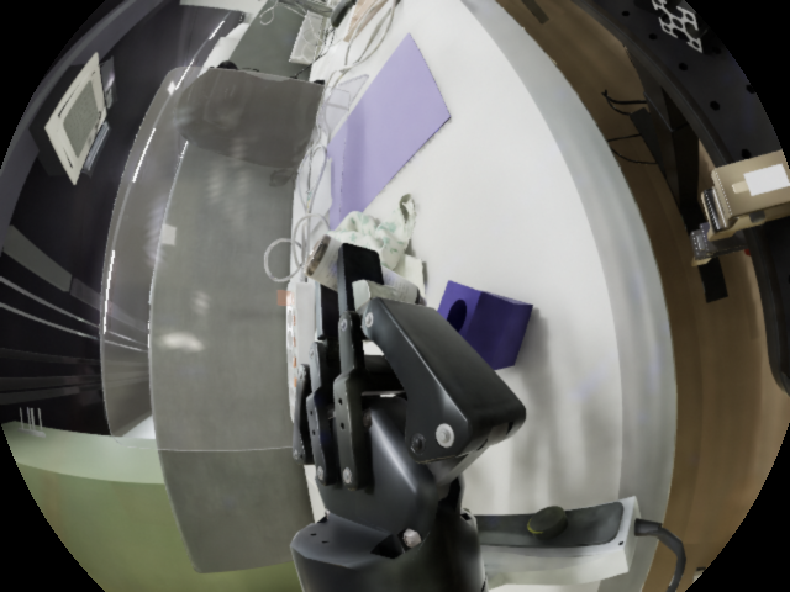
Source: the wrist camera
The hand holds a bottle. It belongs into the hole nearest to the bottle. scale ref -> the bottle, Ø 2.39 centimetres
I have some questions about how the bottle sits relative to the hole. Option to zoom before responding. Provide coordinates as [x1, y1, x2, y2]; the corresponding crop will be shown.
[290, 210, 530, 450]
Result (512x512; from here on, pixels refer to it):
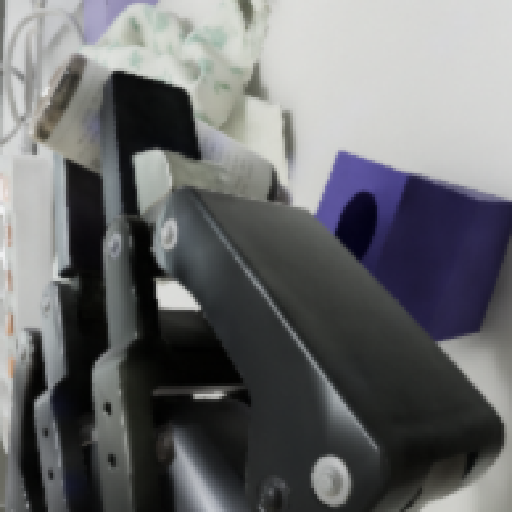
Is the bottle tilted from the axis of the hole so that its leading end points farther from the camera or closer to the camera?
Farther
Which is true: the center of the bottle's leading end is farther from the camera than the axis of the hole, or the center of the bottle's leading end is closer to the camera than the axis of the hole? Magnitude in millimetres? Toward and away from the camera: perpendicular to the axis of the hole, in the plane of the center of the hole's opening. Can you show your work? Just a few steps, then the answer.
Leading end at (273, 211), hole at (354, 229)
Gap along the axis ≈ 28.3 mm
Pushed straight in, it lands at (358, 237)
Its miss has a component of 6.3 px closer to the camera
Scale that way ≈ 1.57 px/mm
Offset = 6.3 / 1.57 = 4.0 mm
=> Closer, 4.0 mm
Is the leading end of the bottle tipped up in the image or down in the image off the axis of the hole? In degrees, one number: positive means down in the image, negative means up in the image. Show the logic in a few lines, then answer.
Leading end at (273, 211)
50 mm back along its center line: (119, 129)
If it were straight, that would be at (100, 158)
The difference has a component of 32.3 px up in the image
At about 3.92 px/mm, that's 32.3 / 3.92 = 8.2 mm
Its tail end leans asin(8.2 / 50) = 9° that way, so its leading end points down in the image
=> 9
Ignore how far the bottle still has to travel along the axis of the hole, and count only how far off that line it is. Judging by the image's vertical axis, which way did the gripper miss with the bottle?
Down
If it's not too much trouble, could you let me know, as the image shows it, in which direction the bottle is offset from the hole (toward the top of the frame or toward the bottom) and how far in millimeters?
Toward the bottom of the frame, 2.1 mm
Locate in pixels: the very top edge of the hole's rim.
(366, 190)
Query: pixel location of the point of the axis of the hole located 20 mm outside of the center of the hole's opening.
(296, 211)
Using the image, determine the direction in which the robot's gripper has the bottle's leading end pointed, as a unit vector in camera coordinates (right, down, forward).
[0.79, 0.42, 0.44]
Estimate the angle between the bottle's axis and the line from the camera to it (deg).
59°
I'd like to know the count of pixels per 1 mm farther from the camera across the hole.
1.5
